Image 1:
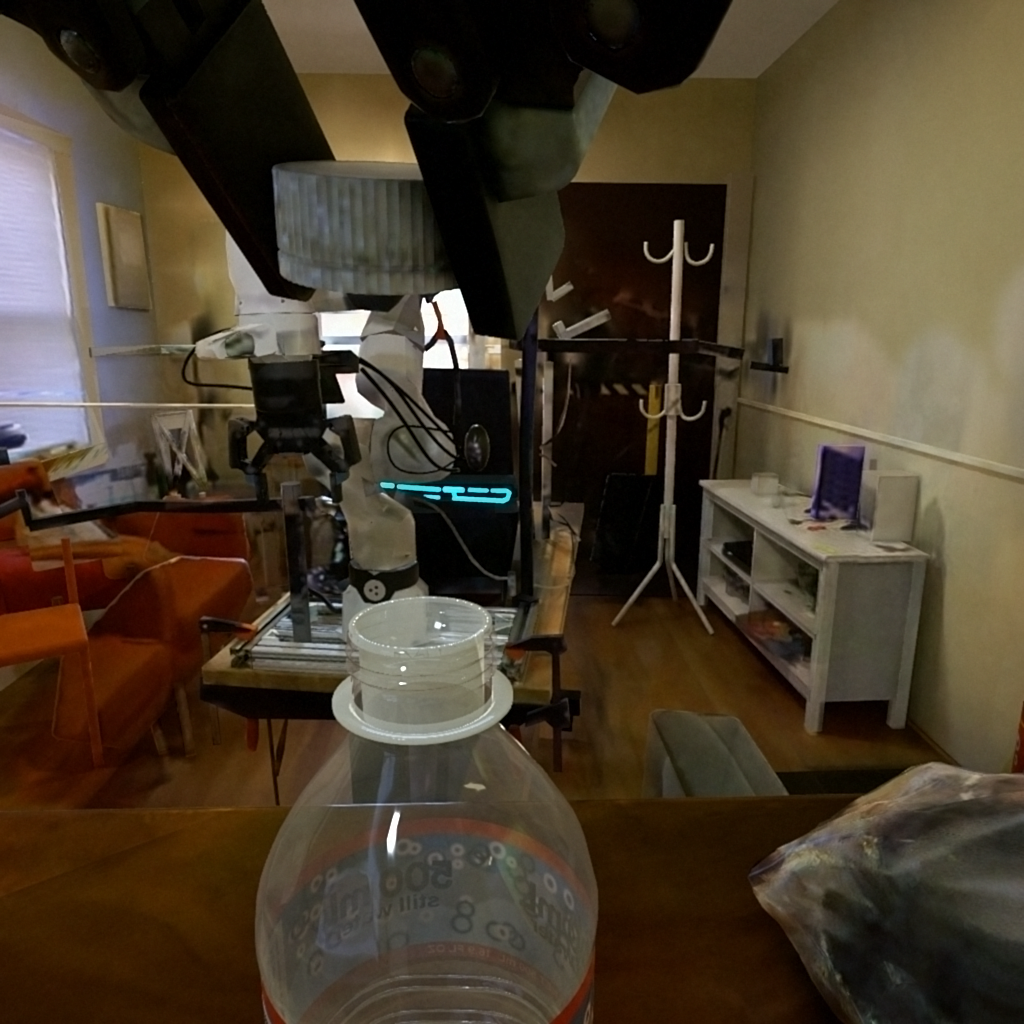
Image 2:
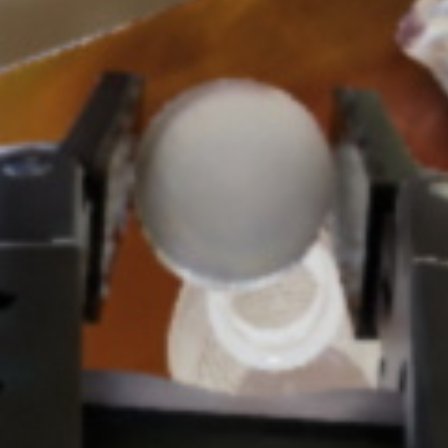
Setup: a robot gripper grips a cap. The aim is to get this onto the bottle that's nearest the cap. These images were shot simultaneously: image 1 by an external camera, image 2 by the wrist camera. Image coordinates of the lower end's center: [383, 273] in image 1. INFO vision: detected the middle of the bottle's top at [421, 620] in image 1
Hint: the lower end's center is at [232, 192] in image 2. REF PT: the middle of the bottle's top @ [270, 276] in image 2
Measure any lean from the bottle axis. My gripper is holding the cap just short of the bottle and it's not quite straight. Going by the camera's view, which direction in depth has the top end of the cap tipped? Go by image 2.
Toward the camera
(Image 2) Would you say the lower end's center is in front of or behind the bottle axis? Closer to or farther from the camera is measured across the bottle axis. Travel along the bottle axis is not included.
in front
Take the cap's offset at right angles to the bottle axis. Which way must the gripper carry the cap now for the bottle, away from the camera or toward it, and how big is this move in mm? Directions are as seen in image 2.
Away from the camera, 4.6 mm.
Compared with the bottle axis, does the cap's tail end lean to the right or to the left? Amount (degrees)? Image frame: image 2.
4 deg right
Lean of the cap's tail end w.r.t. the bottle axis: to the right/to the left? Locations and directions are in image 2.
right
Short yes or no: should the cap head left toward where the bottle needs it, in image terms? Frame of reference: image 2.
No
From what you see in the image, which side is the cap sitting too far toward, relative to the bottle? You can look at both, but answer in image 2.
The left
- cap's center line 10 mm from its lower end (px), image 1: [381, 202]
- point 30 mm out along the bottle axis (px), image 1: [416, 450]
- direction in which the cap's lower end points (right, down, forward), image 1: [-0.05, 0.88, 0.48]
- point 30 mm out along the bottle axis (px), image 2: [259, 225]
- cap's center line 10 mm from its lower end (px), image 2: [233, 180]
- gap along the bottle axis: 57.8 mm
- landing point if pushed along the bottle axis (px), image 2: [261, 301]
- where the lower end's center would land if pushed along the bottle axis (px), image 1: [396, 629]
